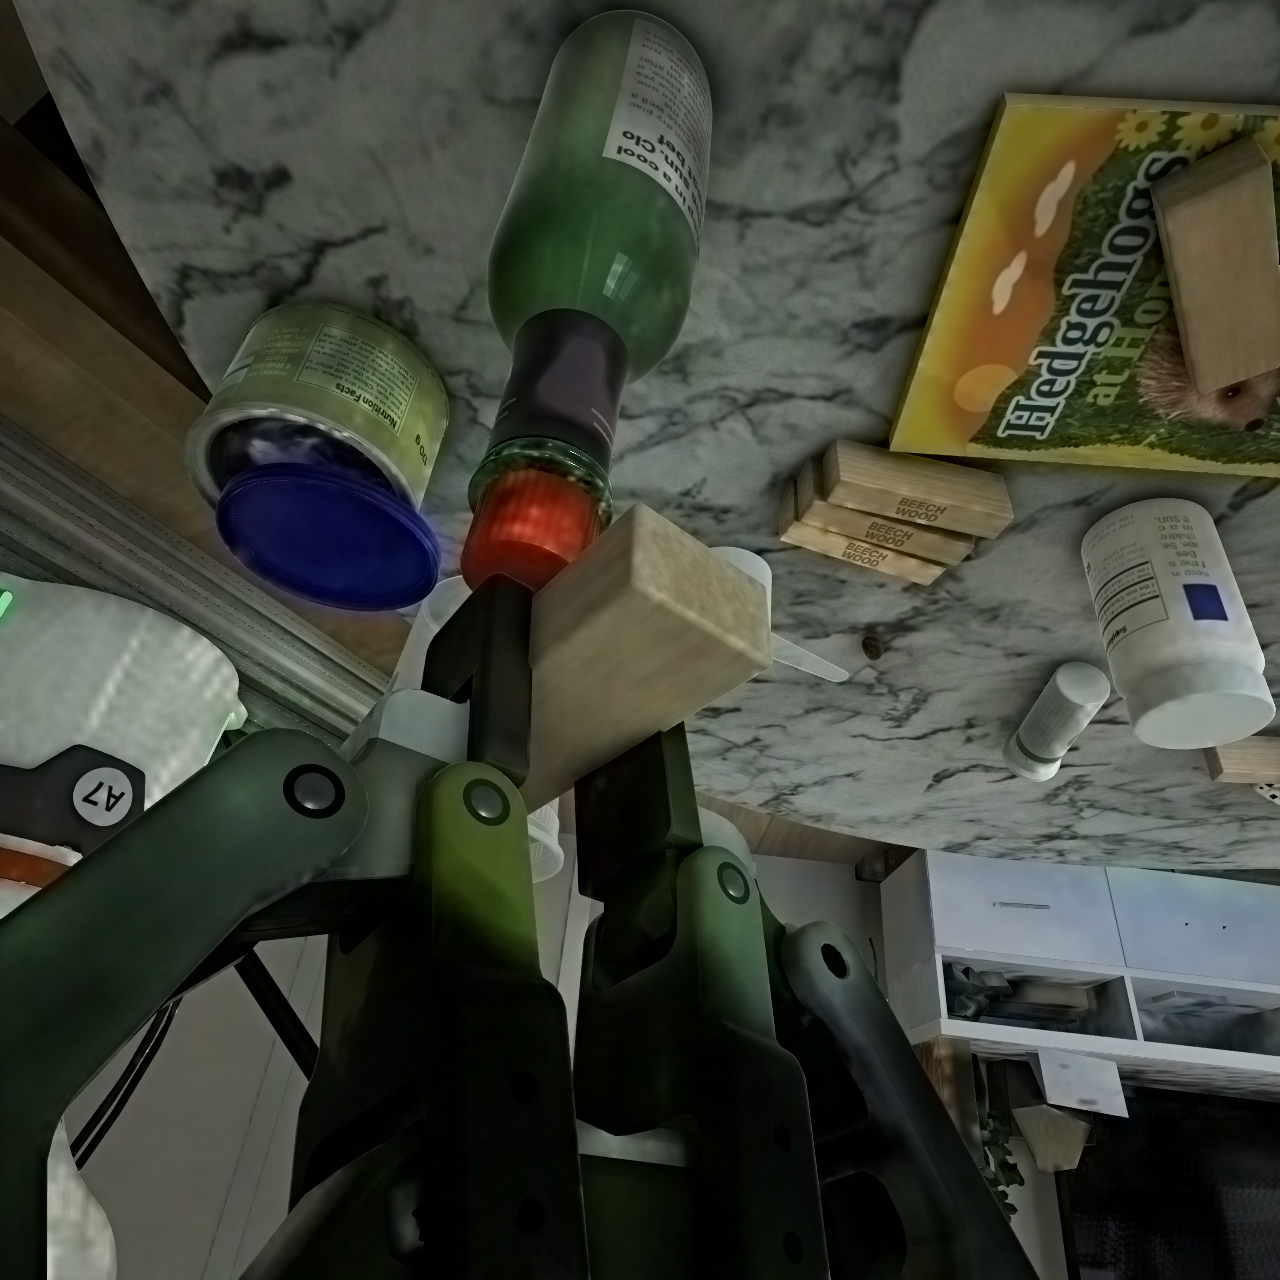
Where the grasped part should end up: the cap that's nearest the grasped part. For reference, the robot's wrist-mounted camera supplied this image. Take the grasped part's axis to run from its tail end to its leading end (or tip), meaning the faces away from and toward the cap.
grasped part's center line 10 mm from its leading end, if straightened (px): (543, 716)
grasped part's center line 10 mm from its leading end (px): (547, 713)
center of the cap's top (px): (523, 582)
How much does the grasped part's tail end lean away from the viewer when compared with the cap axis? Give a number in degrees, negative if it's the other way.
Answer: -6
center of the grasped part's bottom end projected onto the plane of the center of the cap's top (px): (567, 587)
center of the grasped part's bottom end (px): (553, 663)
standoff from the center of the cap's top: 0.0158 m
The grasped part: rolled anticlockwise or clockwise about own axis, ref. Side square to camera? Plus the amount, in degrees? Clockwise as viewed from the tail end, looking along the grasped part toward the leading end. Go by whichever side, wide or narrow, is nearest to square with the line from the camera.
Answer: 31° clockwise
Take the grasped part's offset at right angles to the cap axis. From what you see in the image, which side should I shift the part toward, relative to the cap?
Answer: The left
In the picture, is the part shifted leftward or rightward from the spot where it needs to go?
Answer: It's shifted rightward.
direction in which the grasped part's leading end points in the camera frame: [0.03, -0.78, 0.63]
